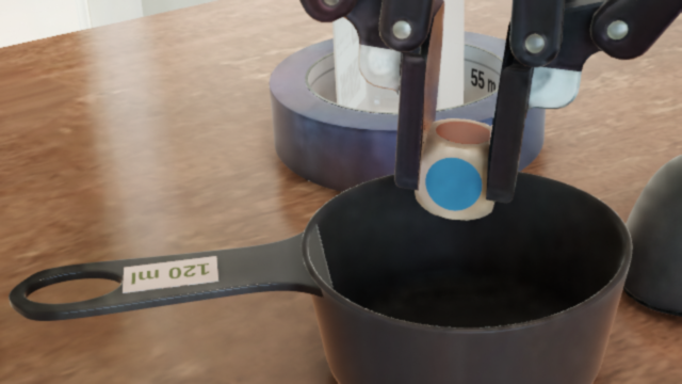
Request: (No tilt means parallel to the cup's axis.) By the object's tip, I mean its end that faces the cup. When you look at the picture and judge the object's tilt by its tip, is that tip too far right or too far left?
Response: The tip is too far left.

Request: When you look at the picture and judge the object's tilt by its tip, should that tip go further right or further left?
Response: The tip should go further right.

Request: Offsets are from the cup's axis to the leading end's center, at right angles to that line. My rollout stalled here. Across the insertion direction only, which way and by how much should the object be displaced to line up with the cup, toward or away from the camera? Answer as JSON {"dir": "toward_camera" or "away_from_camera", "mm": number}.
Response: {"dir": "toward_camera", "mm": 14}

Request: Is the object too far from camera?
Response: Yes

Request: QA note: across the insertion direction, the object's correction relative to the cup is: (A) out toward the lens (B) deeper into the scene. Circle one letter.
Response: A

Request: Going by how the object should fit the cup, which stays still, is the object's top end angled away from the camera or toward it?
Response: The top end is angled 2 degrees away from the camera.

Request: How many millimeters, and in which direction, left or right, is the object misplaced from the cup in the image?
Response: 3 mm, left
